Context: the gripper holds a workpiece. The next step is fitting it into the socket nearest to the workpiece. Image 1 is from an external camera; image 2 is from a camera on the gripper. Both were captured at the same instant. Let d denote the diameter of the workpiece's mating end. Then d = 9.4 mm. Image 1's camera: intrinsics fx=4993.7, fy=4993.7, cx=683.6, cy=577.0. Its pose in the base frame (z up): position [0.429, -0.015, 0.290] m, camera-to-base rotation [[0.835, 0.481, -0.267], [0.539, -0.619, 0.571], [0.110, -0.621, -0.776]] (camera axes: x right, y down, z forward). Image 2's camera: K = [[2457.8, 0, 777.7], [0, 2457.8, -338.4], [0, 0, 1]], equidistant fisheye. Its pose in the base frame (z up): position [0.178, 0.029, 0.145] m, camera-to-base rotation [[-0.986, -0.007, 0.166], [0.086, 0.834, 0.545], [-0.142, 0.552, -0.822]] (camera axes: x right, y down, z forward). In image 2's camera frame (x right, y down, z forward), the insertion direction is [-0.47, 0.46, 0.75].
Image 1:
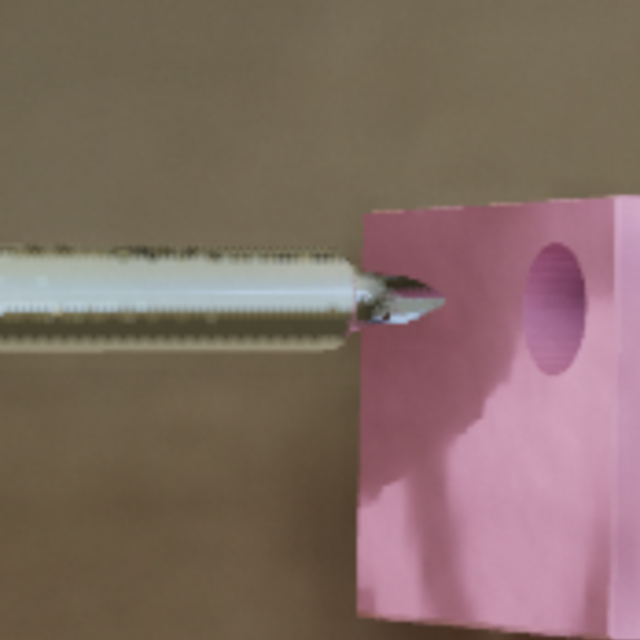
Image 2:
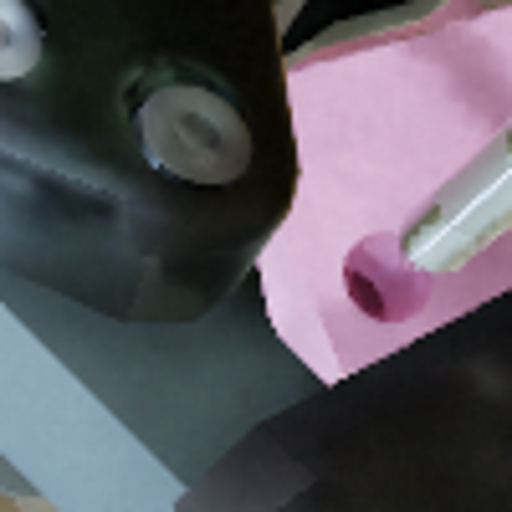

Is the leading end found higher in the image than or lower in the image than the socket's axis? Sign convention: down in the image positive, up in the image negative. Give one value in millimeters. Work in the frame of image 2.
1.9
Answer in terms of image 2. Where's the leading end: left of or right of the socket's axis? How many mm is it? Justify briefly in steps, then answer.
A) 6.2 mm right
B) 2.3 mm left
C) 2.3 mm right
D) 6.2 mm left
Leading end at (405, 262), socket at (388, 277)
Gap along the axis ≈ 13.3 mm
Pushed straight in, it lands at (370, 288)
Its miss has a component of 16.7 px left
Scale that way ≈ 7.21 px/mm
Offset = 16.7 / 7.21 = 2.3 mm
So: B
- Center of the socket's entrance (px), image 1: (554, 309)
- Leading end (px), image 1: (443, 298)
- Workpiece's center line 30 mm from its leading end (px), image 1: (146, 298)
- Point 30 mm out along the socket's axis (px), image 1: (266, 301)
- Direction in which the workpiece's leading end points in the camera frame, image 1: [0.86, -0.03, 0.51]
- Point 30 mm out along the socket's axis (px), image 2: (471, 215)
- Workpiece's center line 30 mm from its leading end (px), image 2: (490, 191)
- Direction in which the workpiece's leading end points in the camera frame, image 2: [-0.45, 0.48, 0.75]
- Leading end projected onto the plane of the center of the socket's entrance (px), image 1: (569, 302)
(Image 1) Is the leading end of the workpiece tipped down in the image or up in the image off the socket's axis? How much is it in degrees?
Up, 1 degree
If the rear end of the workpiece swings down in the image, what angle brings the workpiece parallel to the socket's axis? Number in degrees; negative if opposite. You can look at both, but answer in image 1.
-1
